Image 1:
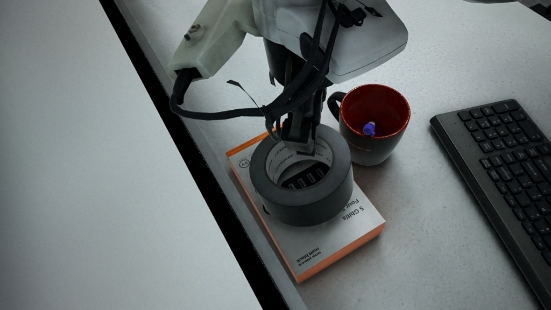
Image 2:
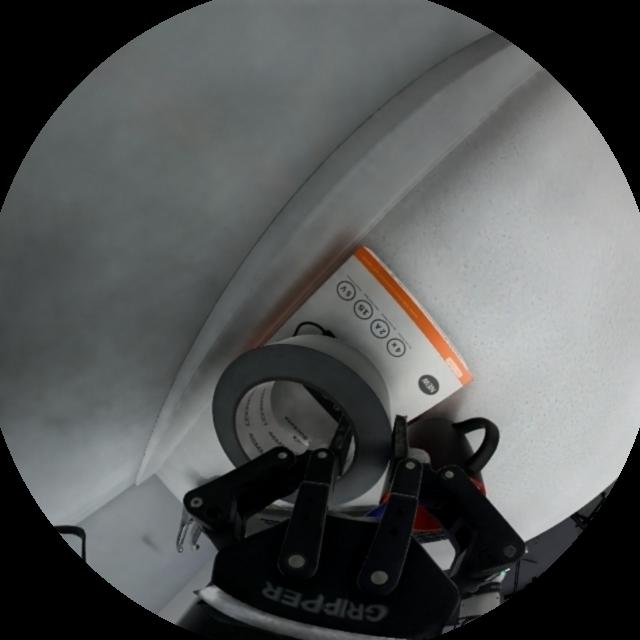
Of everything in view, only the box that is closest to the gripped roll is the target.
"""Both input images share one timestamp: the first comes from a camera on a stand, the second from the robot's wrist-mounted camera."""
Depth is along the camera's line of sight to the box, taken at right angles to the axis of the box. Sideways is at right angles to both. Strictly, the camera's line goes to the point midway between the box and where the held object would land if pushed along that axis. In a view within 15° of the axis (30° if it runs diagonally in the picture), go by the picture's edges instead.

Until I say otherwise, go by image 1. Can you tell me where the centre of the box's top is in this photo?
(299, 184)
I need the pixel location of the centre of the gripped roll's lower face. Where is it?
(305, 184)
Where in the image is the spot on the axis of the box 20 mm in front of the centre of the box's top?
(298, 177)
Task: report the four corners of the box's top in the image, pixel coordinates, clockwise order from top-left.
(224, 152), (301, 112), (386, 221), (296, 276)
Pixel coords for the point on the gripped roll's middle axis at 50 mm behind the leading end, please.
(298, 160)
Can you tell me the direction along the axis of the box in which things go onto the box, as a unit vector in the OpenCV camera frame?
[0.09, 0.51, 0.86]
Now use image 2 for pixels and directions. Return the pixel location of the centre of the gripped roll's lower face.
(314, 408)
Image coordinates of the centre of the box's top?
(326, 389)
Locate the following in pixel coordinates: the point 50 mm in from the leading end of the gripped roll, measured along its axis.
(290, 439)
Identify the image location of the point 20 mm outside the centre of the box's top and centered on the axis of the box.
(317, 402)
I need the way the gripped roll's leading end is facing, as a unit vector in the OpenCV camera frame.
[0.26, -0.05, 0.96]
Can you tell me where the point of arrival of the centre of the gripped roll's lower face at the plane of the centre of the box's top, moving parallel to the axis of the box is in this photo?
(320, 398)
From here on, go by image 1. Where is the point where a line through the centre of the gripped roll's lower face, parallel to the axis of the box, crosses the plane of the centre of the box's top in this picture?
(306, 189)
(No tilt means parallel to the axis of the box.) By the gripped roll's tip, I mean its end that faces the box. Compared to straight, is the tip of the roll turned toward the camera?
Yes
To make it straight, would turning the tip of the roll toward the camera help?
No
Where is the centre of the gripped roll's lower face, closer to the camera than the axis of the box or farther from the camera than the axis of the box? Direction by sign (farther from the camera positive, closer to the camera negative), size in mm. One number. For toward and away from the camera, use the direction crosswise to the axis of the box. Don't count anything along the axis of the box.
-7.2
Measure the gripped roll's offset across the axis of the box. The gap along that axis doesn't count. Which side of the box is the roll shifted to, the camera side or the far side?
The camera side, 7.2 mm.
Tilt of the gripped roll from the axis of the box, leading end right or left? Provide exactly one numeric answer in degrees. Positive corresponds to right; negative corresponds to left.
8
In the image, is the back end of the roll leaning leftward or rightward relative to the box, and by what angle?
Leftward, 8°
